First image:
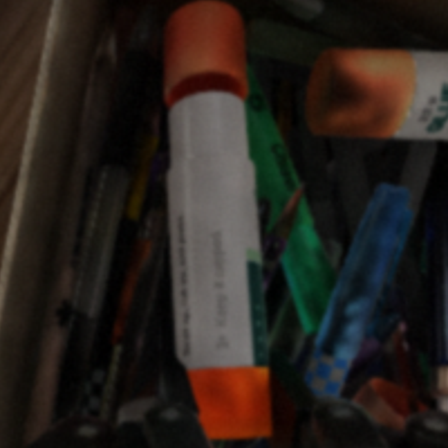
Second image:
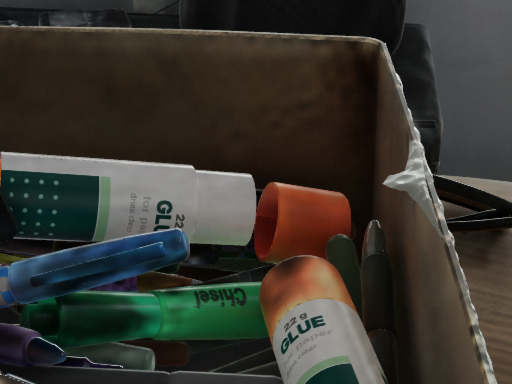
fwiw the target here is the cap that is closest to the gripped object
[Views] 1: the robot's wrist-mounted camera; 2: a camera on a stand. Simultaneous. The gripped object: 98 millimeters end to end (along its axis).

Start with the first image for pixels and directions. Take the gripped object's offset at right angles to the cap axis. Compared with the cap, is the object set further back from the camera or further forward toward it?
Further forward
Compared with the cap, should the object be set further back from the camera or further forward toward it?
Further back
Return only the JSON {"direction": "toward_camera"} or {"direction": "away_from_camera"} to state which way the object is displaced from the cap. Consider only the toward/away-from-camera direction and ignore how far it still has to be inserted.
{"direction": "toward_camera"}
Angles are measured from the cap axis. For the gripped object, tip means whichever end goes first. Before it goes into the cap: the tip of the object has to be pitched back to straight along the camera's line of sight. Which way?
Away from the lens
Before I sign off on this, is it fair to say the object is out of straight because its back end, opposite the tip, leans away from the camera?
Yes
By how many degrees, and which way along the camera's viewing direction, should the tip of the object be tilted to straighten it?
4° away from the camera
